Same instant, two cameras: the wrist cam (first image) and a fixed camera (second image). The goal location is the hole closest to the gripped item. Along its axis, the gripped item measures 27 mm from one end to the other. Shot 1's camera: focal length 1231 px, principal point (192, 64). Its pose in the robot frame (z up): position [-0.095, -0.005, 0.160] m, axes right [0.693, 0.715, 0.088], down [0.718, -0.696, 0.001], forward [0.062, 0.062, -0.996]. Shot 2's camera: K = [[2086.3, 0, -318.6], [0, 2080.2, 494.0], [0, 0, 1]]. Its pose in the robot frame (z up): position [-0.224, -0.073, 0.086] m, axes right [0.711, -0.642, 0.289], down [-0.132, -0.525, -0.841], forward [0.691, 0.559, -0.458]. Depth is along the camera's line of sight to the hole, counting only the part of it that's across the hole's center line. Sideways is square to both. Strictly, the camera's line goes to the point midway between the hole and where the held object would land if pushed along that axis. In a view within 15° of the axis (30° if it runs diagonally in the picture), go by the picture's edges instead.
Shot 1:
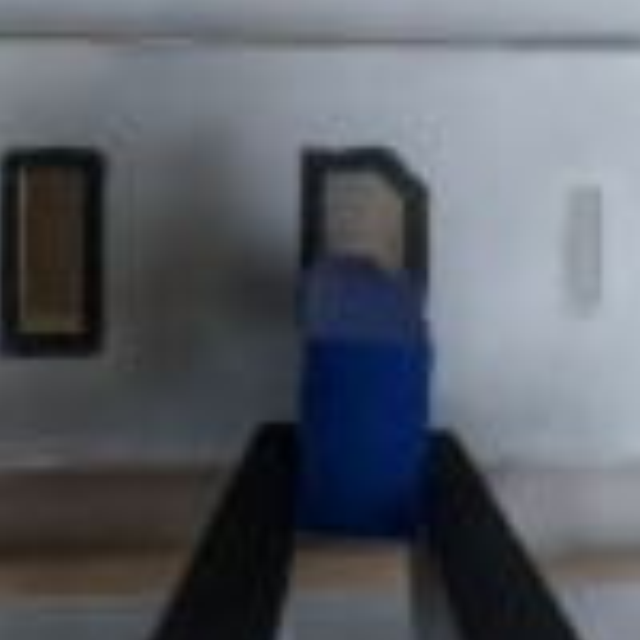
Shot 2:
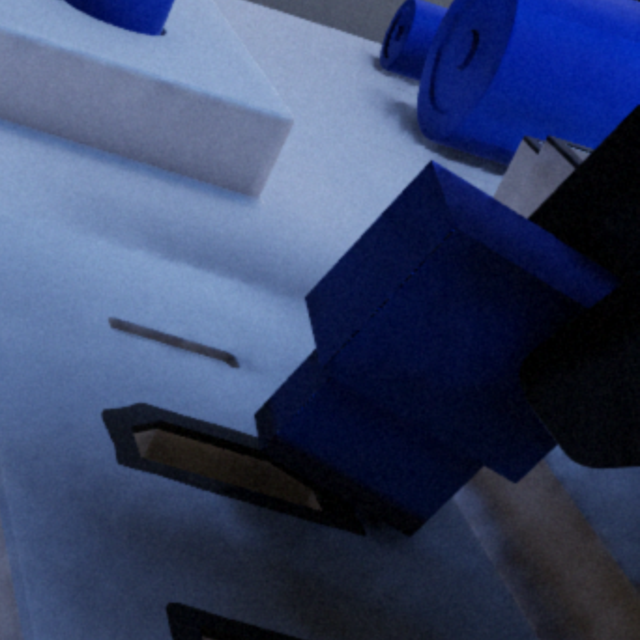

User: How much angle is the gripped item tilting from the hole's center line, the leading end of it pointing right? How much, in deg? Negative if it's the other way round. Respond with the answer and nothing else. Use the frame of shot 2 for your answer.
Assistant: -16
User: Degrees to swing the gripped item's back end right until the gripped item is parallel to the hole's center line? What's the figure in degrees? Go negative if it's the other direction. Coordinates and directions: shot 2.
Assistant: -16
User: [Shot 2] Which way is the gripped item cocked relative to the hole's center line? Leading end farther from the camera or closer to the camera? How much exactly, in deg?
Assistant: 4° farther
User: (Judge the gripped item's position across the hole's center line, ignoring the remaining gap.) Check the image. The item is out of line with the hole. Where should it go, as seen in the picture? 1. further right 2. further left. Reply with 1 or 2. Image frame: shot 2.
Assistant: 2
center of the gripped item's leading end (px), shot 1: (349, 322)
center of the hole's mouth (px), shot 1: (363, 247)
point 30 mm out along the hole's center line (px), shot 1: (435, 294)
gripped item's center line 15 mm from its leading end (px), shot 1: (356, 383)
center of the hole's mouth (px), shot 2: (227, 461)
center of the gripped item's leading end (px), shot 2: (330, 469)
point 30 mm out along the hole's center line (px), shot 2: (371, 162)
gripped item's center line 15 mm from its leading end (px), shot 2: (445, 352)
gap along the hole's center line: 3.0 mm
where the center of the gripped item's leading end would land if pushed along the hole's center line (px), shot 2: (316, 497)
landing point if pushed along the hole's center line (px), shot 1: (344, 316)
